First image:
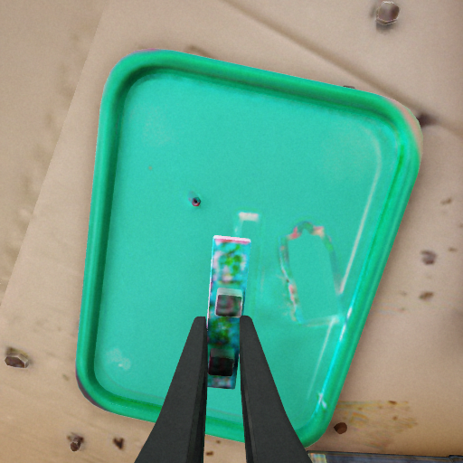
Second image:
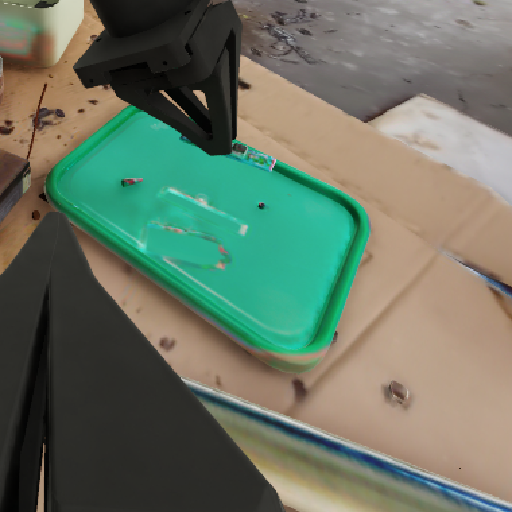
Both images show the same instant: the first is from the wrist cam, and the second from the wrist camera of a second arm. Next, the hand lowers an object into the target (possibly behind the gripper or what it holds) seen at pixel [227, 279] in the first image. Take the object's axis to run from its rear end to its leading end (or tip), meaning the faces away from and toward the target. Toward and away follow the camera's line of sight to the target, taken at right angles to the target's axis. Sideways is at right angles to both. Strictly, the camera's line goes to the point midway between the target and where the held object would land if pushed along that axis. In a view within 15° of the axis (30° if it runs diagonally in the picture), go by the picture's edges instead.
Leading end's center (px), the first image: (225, 317)
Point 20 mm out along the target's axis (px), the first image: (224, 297)
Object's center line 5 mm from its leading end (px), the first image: (225, 326)
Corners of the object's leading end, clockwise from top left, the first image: (213, 235), (252, 238), (235, 385), (202, 383)
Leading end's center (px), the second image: (225, 150)
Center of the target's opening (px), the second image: (202, 195)
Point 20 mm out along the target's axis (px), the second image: (207, 175)
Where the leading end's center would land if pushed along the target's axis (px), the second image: (210, 201)
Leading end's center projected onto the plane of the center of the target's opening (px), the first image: (232, 267)

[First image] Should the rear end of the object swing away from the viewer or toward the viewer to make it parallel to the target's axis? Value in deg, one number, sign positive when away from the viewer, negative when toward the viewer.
-4

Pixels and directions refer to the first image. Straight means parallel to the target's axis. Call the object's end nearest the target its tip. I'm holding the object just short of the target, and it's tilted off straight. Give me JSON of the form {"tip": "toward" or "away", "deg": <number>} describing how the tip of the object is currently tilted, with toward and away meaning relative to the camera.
{"tip": "toward", "deg": 4}

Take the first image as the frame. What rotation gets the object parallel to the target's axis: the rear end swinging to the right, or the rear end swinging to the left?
Left

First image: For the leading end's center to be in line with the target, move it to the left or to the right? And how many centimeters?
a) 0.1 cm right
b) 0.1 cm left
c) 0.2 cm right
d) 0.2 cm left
d

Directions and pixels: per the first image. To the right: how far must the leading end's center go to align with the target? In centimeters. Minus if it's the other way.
-0.2

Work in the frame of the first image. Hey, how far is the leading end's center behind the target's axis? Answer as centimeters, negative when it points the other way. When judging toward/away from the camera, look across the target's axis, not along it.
-0.7

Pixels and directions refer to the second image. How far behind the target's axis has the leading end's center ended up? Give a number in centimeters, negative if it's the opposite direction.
-0.3

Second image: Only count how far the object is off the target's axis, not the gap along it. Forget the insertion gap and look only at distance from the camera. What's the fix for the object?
Move it away from the camera.

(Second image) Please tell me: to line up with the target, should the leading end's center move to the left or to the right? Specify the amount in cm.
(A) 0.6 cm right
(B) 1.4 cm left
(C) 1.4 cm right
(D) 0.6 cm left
D

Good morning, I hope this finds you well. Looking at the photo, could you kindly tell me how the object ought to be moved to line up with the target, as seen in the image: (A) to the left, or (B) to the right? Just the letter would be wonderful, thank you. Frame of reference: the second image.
A
